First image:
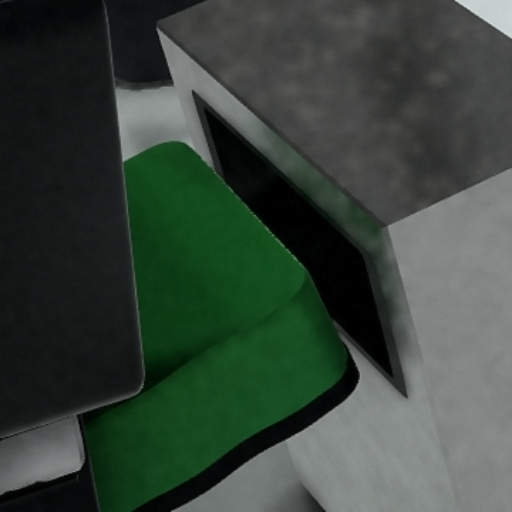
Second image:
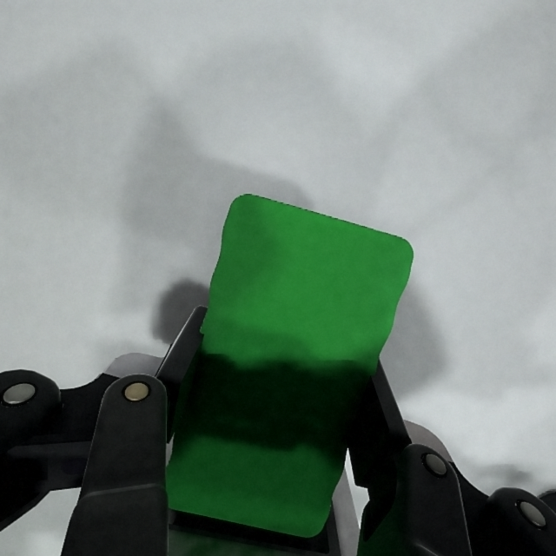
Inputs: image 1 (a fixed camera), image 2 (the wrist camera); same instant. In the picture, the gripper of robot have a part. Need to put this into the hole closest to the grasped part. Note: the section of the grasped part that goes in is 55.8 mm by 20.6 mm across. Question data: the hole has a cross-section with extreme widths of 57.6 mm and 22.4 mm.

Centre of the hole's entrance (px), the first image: (295, 237)
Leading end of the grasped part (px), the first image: (272, 251)
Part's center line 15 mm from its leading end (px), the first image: (183, 306)
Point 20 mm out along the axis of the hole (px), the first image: (172, 294)
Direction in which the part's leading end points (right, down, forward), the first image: [0.83, -0.51, 0.21]
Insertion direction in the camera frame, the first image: [0.86, -0.40, 0.31]
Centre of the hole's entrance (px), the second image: (251, 505)
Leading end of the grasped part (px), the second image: (241, 498)
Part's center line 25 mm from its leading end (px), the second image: (260, 437)
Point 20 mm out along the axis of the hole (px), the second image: (264, 464)
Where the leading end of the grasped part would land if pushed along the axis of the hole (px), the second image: (238, 509)
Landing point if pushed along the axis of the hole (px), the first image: (304, 237)
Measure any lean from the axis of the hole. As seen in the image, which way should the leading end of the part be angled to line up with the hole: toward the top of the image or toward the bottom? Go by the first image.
bottom
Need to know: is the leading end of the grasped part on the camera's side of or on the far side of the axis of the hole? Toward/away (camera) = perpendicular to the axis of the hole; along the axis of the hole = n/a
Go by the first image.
Camera's side
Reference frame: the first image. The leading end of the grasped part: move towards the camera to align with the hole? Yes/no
No
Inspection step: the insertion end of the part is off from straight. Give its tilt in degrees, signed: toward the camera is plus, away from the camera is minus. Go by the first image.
6°
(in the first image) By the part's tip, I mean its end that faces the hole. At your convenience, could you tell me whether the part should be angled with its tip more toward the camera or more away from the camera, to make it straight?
Away
